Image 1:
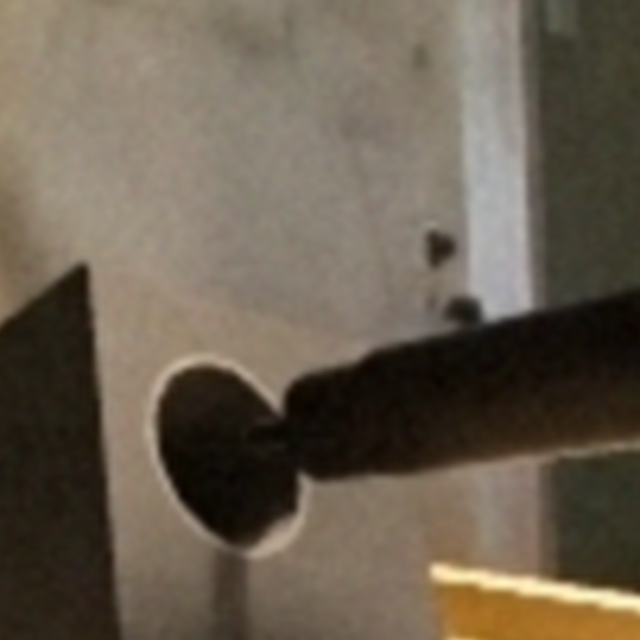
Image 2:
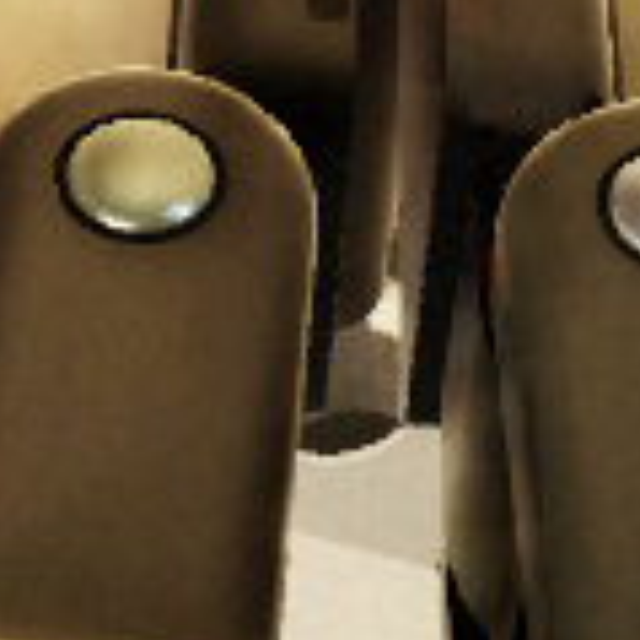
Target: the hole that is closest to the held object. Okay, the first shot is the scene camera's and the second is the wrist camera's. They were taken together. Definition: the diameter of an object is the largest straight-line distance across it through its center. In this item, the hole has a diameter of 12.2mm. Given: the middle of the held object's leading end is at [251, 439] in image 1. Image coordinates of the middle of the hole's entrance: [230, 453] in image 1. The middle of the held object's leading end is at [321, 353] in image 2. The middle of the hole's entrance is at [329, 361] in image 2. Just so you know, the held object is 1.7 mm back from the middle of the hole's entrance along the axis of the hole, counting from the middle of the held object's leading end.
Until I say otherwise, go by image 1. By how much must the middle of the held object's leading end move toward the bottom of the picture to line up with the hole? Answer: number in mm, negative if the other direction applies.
0.2

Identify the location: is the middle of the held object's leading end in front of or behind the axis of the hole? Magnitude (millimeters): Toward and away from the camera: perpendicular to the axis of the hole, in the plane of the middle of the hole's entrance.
behind, 0.4 mm

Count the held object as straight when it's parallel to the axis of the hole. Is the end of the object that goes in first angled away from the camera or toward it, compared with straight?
away
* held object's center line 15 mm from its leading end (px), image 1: [431, 405]
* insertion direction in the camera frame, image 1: [-0.62, 0.46, 0.64]
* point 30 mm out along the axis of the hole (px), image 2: [282, 120]
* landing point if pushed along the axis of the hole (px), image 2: [324, 365]
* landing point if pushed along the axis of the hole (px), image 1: [232, 448]

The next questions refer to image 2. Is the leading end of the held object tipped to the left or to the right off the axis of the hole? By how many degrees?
left, 10°

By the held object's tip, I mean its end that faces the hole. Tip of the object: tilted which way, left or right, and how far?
10° to the left
